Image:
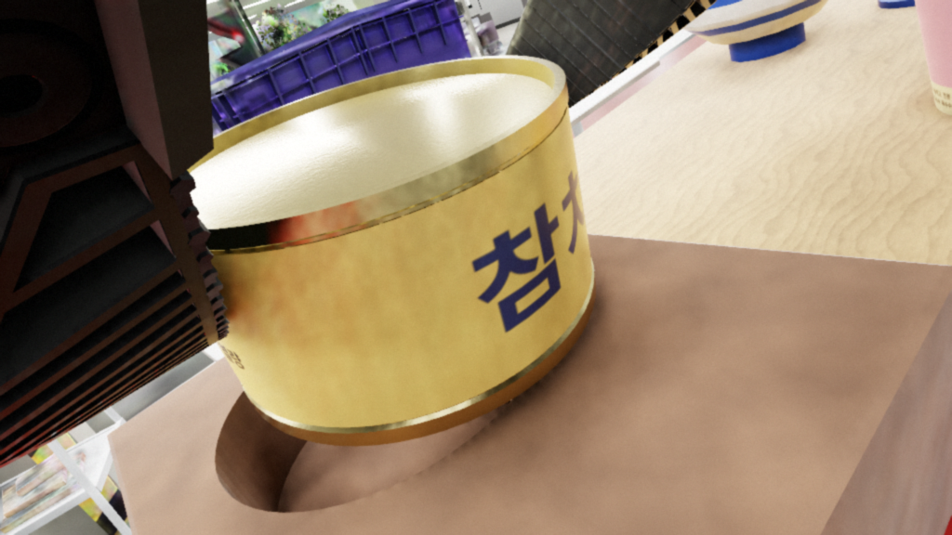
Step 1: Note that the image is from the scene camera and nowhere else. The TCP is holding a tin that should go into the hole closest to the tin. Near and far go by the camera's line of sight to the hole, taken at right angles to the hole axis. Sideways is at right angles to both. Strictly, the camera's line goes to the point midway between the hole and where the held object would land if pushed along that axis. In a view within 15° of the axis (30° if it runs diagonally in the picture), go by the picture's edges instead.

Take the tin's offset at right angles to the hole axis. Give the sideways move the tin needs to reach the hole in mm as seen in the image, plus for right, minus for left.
-11.7 mm

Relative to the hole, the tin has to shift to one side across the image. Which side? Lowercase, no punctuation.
left

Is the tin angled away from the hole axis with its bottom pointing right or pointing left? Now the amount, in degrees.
Left, 5°

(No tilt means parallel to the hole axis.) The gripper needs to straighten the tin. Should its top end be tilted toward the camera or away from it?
away

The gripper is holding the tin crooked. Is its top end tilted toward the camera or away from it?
toward

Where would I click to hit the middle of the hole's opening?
[383, 357]

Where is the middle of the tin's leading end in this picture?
[418, 303]

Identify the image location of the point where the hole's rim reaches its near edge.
[429, 466]

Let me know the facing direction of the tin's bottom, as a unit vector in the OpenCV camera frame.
[0.23, 0.83, 0.51]

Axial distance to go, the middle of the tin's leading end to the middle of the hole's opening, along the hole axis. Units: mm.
7.6 mm

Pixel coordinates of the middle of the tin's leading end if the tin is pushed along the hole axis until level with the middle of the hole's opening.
[432, 331]

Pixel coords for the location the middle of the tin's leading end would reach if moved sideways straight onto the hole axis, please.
[367, 329]
